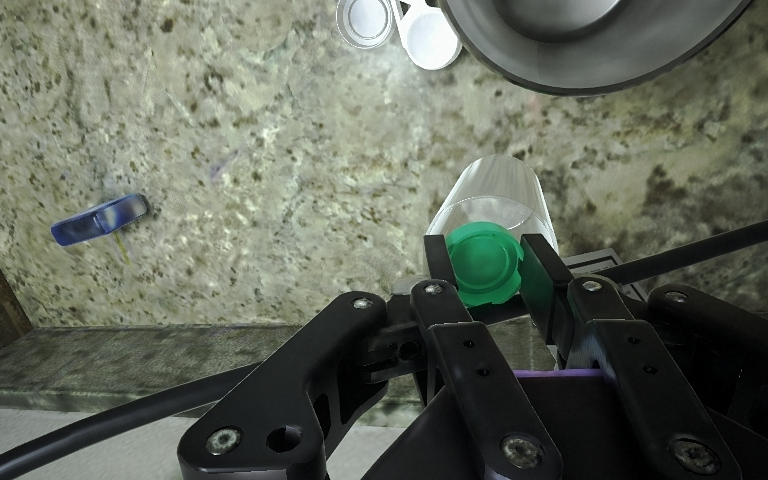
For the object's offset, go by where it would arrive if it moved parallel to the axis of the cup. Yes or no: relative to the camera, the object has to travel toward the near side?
No
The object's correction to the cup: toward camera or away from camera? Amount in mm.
Away from camera, 7.2 mm.
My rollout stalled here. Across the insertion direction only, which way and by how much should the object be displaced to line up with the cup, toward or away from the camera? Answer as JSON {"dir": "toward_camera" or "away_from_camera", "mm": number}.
{"dir": "away_from_camera", "mm": 7.2}
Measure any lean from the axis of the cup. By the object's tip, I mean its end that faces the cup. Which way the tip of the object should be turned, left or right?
It should be turned to the right.
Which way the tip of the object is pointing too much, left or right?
It points too much to the left.
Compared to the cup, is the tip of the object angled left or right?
Left.
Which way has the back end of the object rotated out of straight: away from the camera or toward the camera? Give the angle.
Toward the camera, 4°
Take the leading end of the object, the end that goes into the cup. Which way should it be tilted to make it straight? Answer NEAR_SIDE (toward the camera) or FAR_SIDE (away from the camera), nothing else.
NEAR_SIDE
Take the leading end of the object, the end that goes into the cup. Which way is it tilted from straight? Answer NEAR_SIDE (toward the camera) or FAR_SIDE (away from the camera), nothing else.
FAR_SIDE
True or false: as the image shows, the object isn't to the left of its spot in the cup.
False
